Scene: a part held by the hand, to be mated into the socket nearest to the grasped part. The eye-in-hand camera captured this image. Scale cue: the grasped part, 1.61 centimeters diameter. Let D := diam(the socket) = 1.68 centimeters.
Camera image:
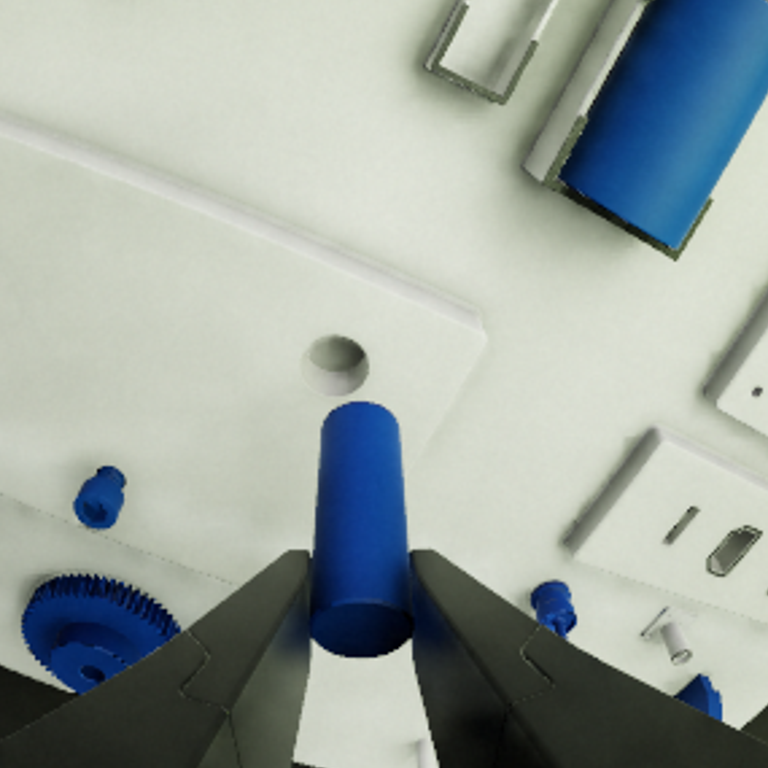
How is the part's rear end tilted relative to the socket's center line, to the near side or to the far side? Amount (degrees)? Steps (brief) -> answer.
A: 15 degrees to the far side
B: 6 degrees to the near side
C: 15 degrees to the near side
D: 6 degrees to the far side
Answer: If it were straight, the part would be seen about 32° from end-on
It's seen about 38° from end-on
Its rear end leans 38 - 32 = 6° to the far side, so its leading end points to the near side
Answer: D

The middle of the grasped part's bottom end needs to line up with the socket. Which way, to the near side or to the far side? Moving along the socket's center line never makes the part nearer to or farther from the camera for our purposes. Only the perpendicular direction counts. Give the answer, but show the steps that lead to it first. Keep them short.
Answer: Leading end at (360, 431), socket at (334, 367)
Gap along the axis ≈ 32.3 mm
Pushed straight in, it lands at (360, 361)
Its miss has a component of 6.5 px to the near side
Scale that way ≈ 3.67 px/mm
Offset = 6.5 / 3.67 = 1.8 mm
Answer: far side
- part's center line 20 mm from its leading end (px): (360, 499)
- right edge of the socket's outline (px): (368, 368)
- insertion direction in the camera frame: [-0.02, -0.50, 0.87]
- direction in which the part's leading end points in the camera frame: [-0.02, -0.59, 0.81]
